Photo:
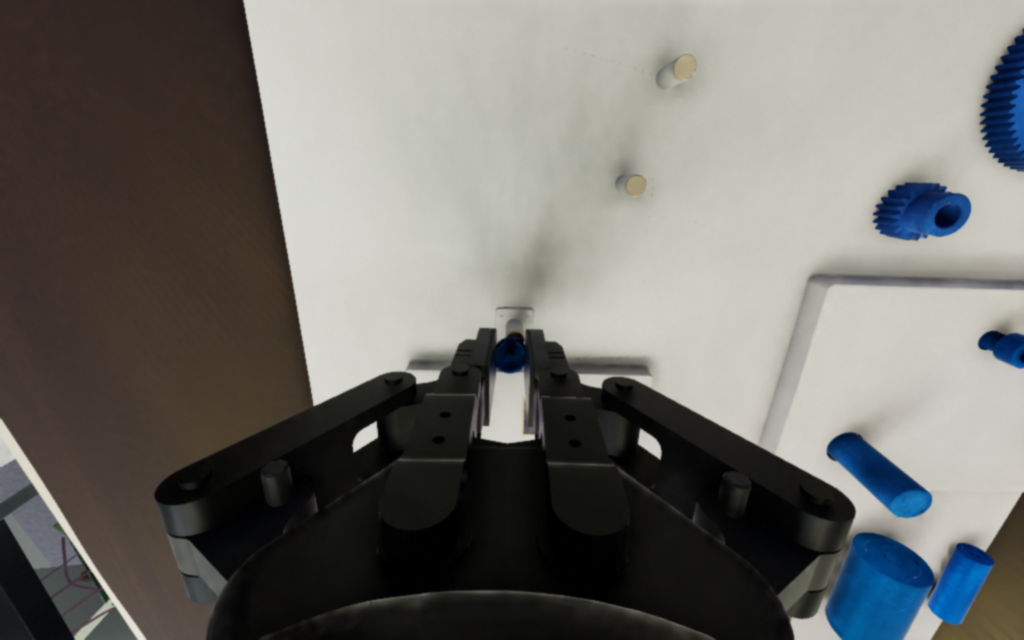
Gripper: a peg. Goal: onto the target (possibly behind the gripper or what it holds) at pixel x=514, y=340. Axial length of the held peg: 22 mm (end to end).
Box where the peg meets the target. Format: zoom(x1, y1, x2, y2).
zoom(460, 320, 560, 420)
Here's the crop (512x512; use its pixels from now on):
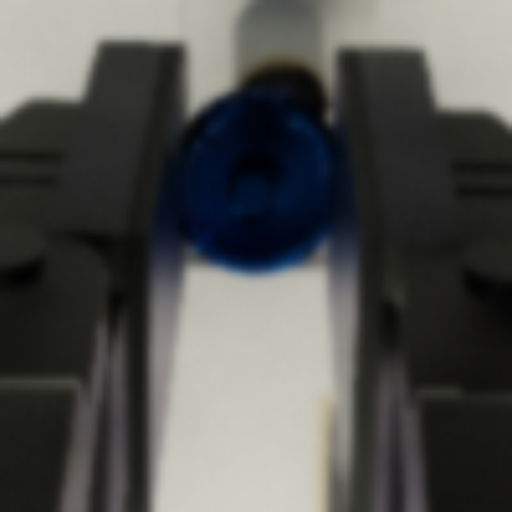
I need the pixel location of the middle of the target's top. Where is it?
(281, 105)
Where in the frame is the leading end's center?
(259, 170)
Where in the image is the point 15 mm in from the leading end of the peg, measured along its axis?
(256, 185)
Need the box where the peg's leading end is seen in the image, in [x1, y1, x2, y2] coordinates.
[174, 87, 344, 254]
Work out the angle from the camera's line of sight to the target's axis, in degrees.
24
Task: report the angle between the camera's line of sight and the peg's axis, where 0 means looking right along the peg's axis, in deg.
4
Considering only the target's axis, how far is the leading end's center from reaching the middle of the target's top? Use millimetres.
3 mm
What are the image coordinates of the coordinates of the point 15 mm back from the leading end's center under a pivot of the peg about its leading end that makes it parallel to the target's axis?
(257, 256)
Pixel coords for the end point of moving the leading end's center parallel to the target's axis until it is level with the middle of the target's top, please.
(260, 153)
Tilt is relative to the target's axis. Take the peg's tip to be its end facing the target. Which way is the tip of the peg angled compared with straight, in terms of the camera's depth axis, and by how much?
Away from the camera, 21°
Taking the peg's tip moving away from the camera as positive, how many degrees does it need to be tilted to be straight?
-21°
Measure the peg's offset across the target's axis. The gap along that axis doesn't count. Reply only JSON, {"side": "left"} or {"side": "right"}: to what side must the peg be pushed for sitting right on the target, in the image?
{"side": "right"}
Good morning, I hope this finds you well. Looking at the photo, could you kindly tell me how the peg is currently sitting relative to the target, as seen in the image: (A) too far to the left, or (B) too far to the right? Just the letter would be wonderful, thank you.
A
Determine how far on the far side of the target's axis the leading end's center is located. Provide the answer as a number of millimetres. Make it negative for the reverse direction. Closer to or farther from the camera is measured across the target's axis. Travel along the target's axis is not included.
4
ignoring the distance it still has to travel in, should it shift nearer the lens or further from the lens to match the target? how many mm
nearer the lens, 4 mm
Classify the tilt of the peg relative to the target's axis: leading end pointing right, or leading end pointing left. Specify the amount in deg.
0°
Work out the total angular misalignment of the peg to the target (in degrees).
21
